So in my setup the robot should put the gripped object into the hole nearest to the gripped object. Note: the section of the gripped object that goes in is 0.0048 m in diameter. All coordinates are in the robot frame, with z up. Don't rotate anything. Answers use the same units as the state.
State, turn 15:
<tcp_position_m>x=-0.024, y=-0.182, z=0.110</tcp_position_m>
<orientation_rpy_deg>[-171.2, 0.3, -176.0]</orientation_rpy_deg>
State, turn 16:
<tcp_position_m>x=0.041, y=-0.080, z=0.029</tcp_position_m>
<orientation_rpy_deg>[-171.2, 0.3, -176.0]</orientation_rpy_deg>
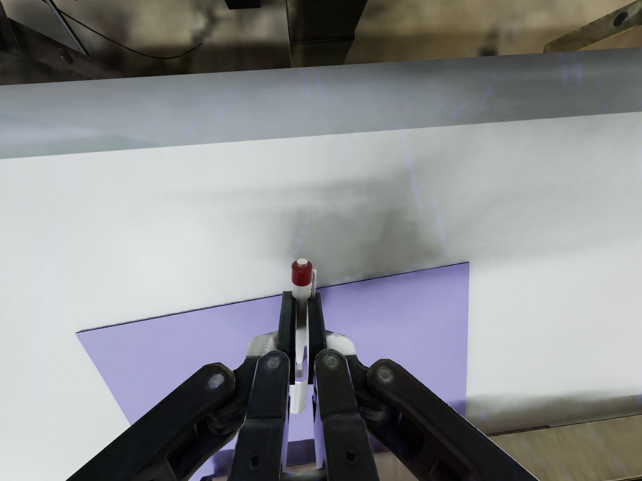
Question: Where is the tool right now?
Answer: x=0.041, y=-0.080, z=0.029
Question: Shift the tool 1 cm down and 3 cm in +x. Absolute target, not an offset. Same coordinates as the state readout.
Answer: x=0.071, y=-0.080, z=0.019
